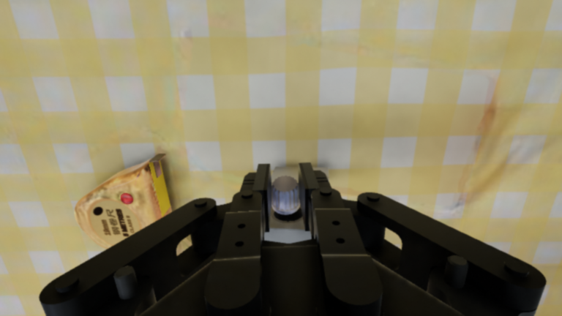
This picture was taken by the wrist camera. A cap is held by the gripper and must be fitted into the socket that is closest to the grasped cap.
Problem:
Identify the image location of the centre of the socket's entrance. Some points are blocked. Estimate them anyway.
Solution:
(288, 213)

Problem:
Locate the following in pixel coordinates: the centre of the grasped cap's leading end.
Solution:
(285, 203)

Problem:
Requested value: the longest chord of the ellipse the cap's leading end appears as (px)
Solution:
29

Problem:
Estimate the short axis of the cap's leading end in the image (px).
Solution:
21

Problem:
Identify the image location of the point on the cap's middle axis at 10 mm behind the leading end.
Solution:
(285, 191)

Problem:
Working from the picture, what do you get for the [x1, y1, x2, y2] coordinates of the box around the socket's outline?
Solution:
[273, 205, 303, 221]

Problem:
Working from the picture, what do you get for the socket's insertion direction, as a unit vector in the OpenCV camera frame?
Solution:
[0.04, 0.94, 0.34]

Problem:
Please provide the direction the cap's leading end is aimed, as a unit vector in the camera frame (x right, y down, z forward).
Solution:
[0.03, 0.80, 0.60]

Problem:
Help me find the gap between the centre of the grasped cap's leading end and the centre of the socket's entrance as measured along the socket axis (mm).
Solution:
6.5

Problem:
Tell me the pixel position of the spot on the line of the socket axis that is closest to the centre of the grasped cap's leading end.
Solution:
(288, 203)

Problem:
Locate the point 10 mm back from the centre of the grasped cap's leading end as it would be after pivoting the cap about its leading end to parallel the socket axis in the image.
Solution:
(285, 188)

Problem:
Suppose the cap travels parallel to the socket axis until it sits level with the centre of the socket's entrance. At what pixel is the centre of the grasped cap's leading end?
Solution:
(286, 213)

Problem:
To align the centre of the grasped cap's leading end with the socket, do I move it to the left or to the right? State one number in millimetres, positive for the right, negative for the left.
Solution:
1.5

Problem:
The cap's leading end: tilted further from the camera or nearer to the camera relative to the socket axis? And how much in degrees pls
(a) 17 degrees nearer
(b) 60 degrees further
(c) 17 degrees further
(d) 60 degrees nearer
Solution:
c

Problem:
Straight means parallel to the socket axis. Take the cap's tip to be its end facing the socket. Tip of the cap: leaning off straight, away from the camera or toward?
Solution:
Away

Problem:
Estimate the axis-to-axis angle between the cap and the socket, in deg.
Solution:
17
